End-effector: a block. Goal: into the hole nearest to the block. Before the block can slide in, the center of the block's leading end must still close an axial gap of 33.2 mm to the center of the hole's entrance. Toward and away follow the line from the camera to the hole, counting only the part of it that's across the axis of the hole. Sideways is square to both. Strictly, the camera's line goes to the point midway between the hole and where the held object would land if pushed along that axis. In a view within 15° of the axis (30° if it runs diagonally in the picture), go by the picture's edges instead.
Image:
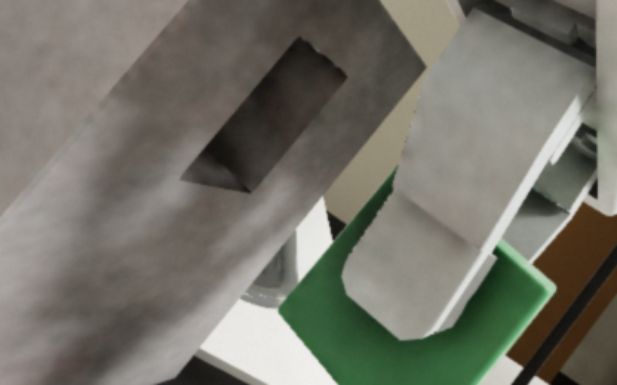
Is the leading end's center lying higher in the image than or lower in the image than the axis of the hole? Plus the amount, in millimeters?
lower, 5.3 mm

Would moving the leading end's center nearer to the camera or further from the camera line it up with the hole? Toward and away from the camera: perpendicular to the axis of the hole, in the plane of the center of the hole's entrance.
nearer

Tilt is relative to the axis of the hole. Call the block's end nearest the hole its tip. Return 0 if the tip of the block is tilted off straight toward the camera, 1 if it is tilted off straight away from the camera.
1

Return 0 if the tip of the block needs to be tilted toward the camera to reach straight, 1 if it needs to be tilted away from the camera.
0

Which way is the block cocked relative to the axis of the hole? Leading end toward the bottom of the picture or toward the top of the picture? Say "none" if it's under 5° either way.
none

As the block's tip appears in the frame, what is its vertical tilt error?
Tip tilted up

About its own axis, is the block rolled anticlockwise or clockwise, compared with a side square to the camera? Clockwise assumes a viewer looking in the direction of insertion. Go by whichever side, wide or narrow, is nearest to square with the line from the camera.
anticlockwise

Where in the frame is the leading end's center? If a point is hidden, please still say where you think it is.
(364, 237)

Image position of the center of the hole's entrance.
(273, 121)

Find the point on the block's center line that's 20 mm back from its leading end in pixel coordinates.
(429, 303)

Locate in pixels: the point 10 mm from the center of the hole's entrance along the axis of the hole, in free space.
(302, 147)

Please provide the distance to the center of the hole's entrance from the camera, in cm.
12.5 cm

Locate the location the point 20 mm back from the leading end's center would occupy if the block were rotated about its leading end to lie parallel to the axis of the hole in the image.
(432, 301)
